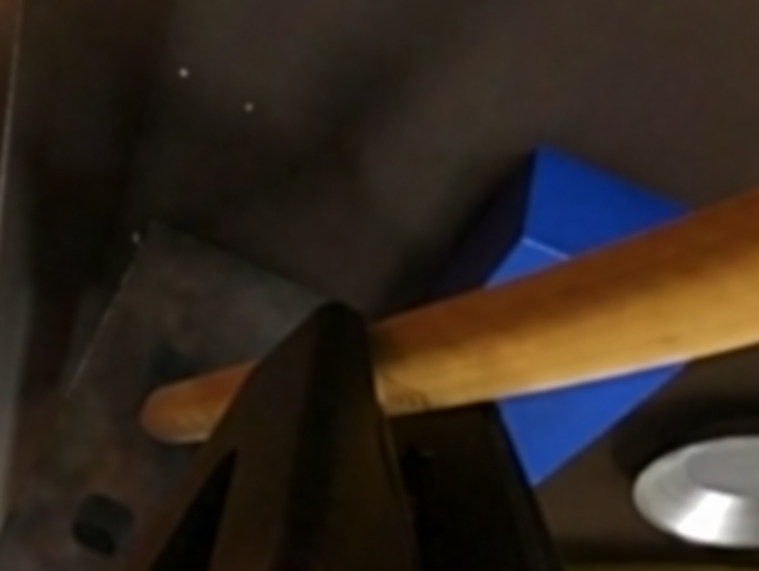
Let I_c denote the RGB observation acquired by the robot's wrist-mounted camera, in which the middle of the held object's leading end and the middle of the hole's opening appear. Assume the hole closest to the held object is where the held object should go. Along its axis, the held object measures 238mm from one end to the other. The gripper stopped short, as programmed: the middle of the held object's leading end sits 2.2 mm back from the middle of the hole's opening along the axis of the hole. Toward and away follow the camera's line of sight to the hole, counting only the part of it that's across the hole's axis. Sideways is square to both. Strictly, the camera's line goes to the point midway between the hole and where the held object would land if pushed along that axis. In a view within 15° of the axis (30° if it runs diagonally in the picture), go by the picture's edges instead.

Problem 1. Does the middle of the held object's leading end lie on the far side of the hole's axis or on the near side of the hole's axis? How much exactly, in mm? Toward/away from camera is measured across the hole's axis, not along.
8 mm to the near side
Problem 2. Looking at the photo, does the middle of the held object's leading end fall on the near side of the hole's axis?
yes
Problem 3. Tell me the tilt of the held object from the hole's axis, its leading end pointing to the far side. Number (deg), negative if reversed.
13.4
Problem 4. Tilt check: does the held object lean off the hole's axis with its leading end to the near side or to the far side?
far side
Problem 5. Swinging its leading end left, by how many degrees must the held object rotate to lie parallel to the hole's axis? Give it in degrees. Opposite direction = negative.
-12.2
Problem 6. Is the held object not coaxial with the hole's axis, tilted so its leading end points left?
yes
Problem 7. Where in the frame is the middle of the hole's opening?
(169, 373)
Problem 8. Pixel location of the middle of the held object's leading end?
(164, 416)
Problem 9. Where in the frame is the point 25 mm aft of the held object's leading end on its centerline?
(225, 404)
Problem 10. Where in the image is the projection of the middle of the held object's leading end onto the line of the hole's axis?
(173, 366)
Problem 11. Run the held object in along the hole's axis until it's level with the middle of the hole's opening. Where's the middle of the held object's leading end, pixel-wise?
(160, 421)
